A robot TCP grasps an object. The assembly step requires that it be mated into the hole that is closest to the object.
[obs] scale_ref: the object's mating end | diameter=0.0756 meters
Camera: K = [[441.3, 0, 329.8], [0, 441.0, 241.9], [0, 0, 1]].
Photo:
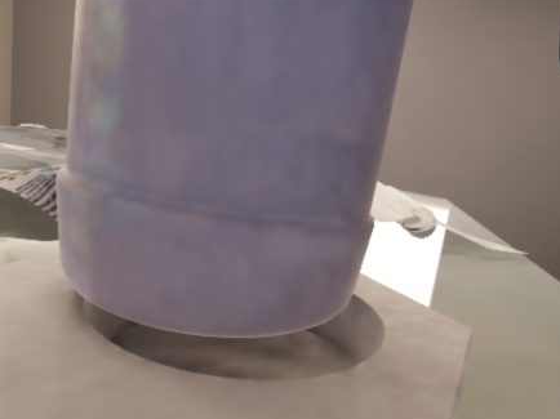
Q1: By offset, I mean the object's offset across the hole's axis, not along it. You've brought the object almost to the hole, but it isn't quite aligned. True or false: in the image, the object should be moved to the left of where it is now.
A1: False
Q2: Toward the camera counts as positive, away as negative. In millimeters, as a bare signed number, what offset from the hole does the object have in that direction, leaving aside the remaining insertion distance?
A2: -3.0
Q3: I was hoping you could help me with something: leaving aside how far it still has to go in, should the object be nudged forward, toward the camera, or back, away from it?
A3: forward
